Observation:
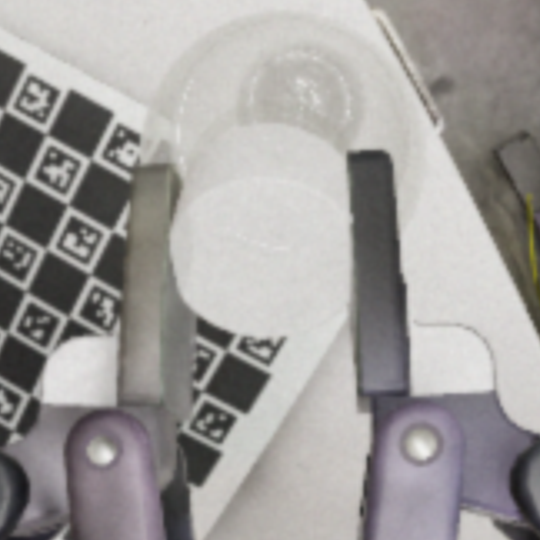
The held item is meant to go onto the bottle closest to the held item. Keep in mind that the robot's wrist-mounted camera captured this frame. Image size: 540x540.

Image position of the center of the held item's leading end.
(269, 203)
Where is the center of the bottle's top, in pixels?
(272, 189)
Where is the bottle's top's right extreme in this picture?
(363, 190)
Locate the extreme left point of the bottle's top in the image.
(182, 187)
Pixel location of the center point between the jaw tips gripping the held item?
(267, 182)
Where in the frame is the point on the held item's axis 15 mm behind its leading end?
(265, 255)
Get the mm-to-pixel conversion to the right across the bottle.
5.5
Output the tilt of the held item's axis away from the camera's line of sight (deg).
31°
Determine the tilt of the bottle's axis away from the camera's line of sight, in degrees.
11°
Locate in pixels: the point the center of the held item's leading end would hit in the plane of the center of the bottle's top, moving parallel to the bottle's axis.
(273, 191)
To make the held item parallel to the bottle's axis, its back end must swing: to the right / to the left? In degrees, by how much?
left, 1°
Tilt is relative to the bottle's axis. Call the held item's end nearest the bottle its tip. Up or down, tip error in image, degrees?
Up 20°
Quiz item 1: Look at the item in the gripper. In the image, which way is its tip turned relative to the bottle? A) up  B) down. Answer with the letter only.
A
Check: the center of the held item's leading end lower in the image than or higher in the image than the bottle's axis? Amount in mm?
lower, 0.5 mm
